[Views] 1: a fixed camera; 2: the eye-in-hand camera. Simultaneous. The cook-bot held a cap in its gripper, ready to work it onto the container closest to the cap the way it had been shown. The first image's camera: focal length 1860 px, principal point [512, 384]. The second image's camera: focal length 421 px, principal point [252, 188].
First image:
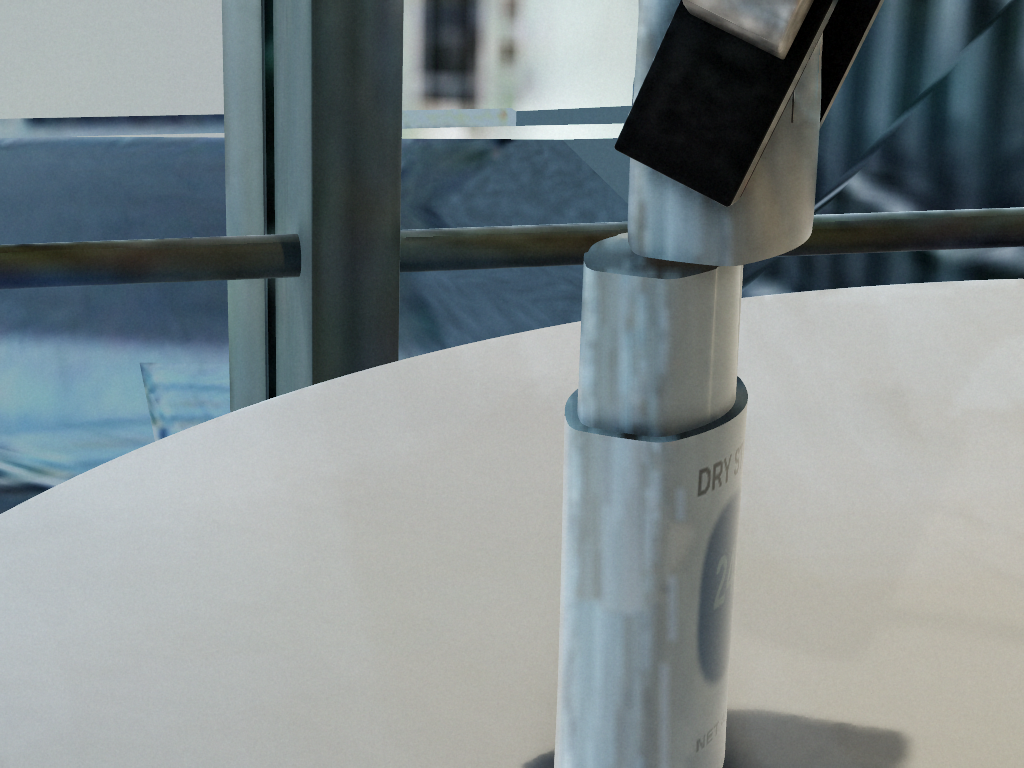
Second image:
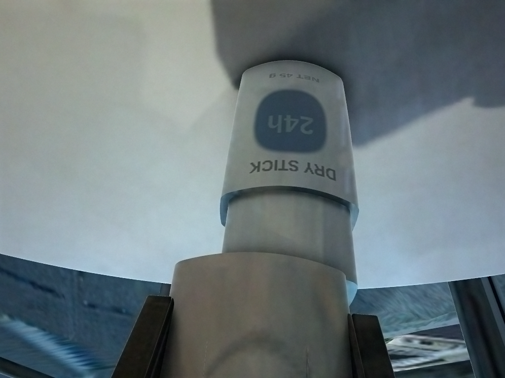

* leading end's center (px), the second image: [258, 282]
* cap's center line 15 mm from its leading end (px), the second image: [256, 336]
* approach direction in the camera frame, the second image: [0.08, -0.74, 0.67]
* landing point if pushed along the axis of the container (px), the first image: [720, 245]
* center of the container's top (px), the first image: [665, 250]
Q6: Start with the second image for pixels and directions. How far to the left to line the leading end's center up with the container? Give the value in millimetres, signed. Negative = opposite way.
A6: -7.6
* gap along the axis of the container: 2.3 mm
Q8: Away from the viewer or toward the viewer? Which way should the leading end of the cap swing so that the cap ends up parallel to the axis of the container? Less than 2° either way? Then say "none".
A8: none
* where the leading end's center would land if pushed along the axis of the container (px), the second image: [259, 275]
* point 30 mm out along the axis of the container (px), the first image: [674, 75]
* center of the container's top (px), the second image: [285, 291]
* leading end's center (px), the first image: [721, 232]
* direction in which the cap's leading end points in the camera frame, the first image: [-0.02, 0.95, 0.32]
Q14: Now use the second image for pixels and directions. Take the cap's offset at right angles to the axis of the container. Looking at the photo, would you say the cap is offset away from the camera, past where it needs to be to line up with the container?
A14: No
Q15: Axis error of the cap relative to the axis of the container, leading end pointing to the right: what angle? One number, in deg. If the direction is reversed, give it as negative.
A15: -1
